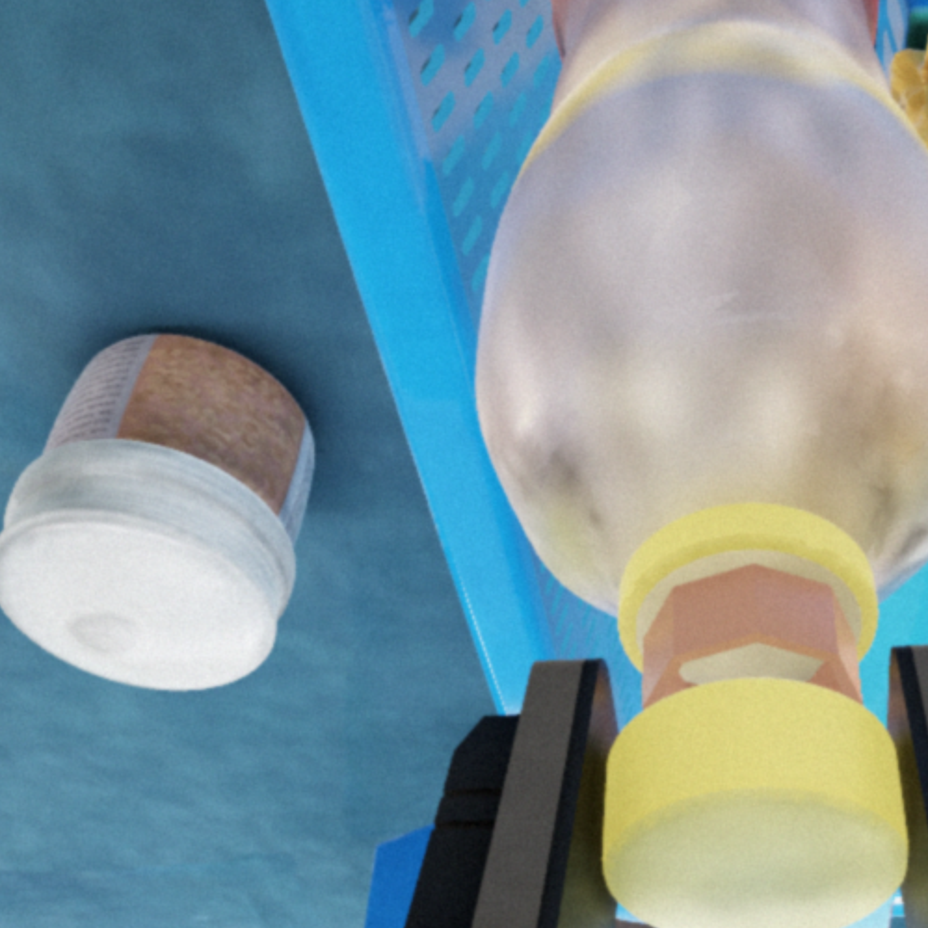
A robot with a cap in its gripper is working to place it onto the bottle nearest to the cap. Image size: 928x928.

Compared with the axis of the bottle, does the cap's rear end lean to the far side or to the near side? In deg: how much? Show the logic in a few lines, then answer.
Leading end at (751, 762)
10 mm back along its center line: (755, 846)
If it were straight, that would be at (755, 847)
The difference has a component of 0.4 px to the near side
At about 5.33 px/mm, that's 0.4 / 5.33 = 0.1 mm
Its rear end leans asin(0.1 / 10) = 1° that way, so its leading end points to the far side
Answer: 1 degree to the near side

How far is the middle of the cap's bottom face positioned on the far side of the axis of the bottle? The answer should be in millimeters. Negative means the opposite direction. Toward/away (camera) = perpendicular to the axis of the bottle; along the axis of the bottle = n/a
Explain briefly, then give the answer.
Leading end at (751, 762), bottle at (752, 706)
Gap along the axis ≈ 10.0 mm
Pushed straight on, it lands at (747, 686)
Its miss has a component of 20.6 px to the near side
Scale that way ≈ 5.74 px/mm
Offset = 20.6 / 5.74 = 3.6 mm
Answer: -3.6

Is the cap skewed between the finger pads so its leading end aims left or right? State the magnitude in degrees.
1 degree left

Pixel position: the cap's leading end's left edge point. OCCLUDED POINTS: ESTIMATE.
(608, 769)

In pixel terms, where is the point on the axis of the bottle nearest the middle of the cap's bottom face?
(756, 782)
